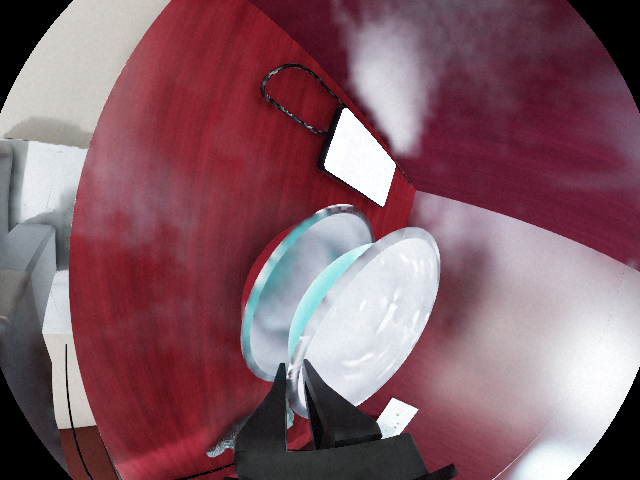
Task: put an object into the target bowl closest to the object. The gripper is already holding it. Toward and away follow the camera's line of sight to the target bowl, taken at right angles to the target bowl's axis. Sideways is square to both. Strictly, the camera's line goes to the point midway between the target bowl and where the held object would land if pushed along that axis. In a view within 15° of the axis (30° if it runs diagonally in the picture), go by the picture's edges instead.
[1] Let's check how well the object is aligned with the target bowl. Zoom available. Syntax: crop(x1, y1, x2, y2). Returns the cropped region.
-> crop(190, 140, 470, 420)
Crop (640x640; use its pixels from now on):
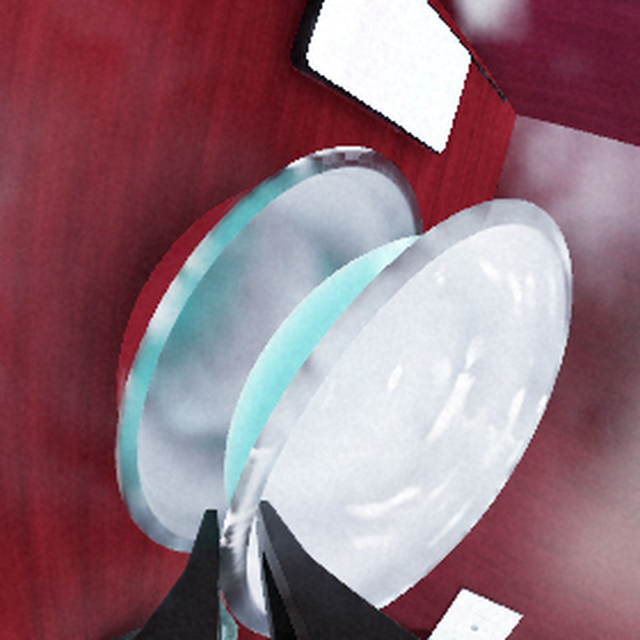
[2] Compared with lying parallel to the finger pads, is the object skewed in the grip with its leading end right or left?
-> left
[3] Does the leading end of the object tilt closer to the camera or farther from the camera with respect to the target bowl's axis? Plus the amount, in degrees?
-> farther, 12 degrees
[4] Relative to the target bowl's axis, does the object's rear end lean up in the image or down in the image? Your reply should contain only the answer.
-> down
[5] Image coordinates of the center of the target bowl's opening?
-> (310, 372)
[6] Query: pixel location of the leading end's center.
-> (353, 390)
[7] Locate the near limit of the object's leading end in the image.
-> (275, 343)
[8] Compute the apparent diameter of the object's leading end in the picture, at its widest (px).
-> 260 px
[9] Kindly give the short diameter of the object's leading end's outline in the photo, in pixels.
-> 151 px
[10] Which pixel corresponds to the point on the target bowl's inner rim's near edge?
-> (187, 301)
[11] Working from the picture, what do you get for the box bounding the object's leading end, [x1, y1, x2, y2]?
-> [242, 267, 437, 496]
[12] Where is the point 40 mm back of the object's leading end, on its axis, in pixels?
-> (428, 440)
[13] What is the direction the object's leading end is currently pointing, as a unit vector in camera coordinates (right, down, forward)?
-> [-0.61, -0.27, 0.75]
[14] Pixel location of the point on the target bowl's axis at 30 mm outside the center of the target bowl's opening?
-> (369, 404)
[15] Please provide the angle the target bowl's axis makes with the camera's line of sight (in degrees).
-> 62 degrees
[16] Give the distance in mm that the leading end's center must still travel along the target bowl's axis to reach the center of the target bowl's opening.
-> 21.2 mm
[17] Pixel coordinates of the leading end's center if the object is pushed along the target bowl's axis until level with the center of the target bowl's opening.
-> (312, 367)
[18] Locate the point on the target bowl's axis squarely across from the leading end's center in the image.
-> (351, 394)
